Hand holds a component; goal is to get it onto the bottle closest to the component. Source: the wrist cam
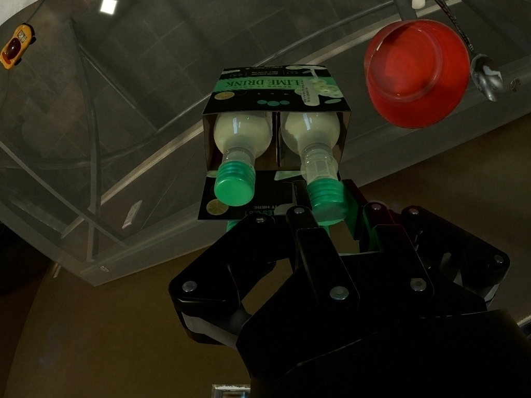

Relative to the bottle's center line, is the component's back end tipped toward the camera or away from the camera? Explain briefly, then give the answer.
If it were straight, the component would be seen about 45° from end-on
It's seen about 52° from end-on
Its back end leans 52 - 45 = 7° away from the camera, so its leading end points toward the camera
=> away
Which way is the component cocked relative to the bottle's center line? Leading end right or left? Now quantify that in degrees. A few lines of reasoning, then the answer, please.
Leading end at (323, 191)
10 mm back along its center line: (326, 204)
If it were straight, that would be at (326, 203)
The difference has a component of 0.3 px left
At about 1.69 px/mm, that's 0.3 / 1.69 = 0.2 mm
Its back end leans asin(0.2 / 10) = 1° that way, so its leading end points right
=> right, 1°
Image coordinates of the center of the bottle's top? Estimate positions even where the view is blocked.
(322, 185)
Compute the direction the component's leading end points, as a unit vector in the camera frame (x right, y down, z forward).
[0.00, -0.79, 0.61]
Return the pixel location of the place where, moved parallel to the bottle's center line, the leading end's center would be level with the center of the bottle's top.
(322, 186)
